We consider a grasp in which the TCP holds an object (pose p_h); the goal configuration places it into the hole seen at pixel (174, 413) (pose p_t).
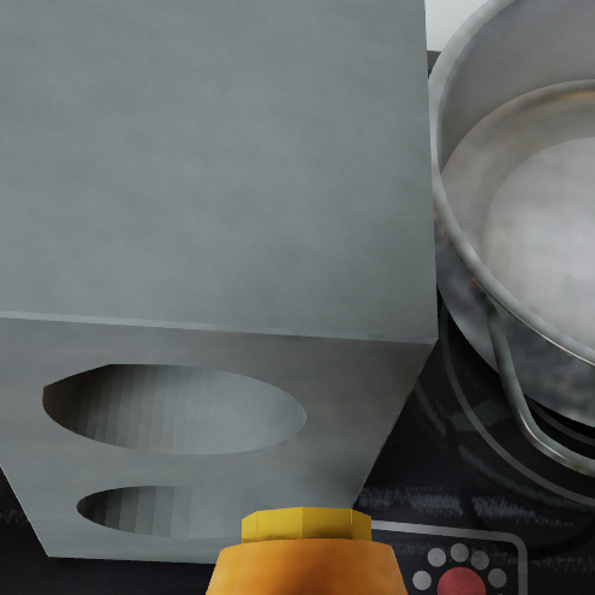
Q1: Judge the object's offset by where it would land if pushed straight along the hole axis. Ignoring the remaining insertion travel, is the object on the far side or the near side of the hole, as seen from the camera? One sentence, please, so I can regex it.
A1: It is on the far side.

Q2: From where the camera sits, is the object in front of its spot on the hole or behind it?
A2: behind

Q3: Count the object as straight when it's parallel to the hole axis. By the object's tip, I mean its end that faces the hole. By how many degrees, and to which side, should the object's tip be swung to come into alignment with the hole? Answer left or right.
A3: 2 degrees, right

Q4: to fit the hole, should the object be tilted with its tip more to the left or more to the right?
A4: right

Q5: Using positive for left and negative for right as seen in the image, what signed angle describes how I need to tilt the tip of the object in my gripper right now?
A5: -2°

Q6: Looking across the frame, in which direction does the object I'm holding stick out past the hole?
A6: To the right.

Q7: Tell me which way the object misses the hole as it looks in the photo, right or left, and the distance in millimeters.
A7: Right, 20.2 millimeters

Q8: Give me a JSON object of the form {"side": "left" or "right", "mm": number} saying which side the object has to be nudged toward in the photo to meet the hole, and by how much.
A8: {"side": "left", "mm": 20.2}

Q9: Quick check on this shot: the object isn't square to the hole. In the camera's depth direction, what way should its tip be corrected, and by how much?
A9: Away from the camera, 5°

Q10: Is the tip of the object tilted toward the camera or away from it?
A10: toward
